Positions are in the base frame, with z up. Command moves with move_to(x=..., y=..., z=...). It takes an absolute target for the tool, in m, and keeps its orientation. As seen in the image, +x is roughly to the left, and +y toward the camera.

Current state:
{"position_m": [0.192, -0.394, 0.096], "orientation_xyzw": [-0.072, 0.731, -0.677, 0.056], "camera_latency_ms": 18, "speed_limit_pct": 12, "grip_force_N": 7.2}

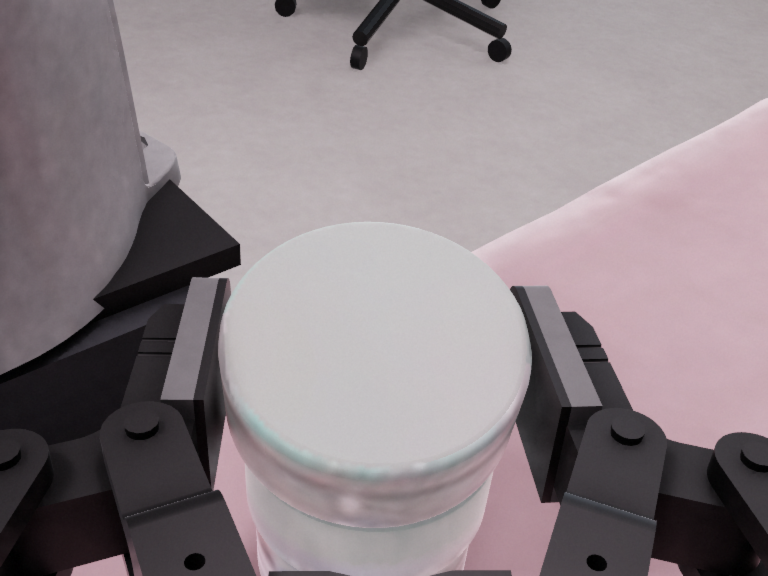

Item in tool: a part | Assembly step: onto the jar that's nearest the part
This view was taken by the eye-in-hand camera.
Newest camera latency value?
18 ms
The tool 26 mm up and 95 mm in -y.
move_to(x=0.192, y=-0.489, z=0.122)
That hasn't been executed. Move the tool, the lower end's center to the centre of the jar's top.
move_to(x=0.191, y=-0.394, z=0.087)
